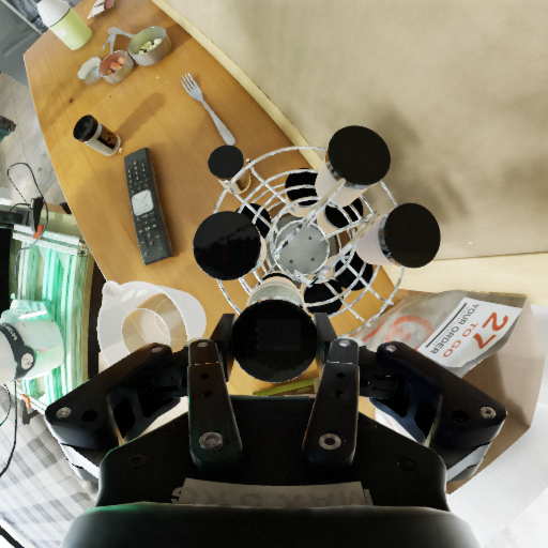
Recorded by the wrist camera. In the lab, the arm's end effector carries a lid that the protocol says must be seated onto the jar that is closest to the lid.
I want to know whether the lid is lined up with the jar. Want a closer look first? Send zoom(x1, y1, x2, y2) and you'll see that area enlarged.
zoom(170, 240, 310, 380)
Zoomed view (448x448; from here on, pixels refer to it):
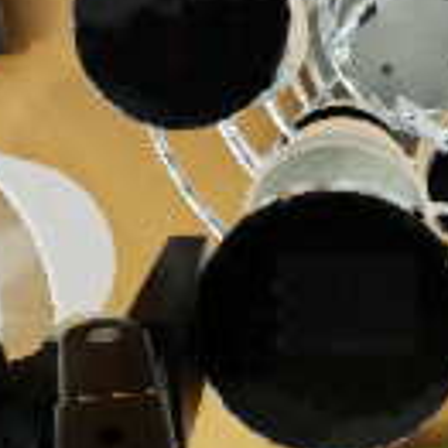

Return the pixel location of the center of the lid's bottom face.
(334, 309)

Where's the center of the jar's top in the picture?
(336, 230)

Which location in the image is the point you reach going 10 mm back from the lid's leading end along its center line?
(332, 326)

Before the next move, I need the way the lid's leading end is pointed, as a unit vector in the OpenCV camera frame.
[0.04, -0.04, 1.00]

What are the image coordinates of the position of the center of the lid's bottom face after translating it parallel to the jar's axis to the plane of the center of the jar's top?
(339, 259)

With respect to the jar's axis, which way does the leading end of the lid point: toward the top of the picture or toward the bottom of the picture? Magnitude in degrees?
0°

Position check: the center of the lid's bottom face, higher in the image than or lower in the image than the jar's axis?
lower
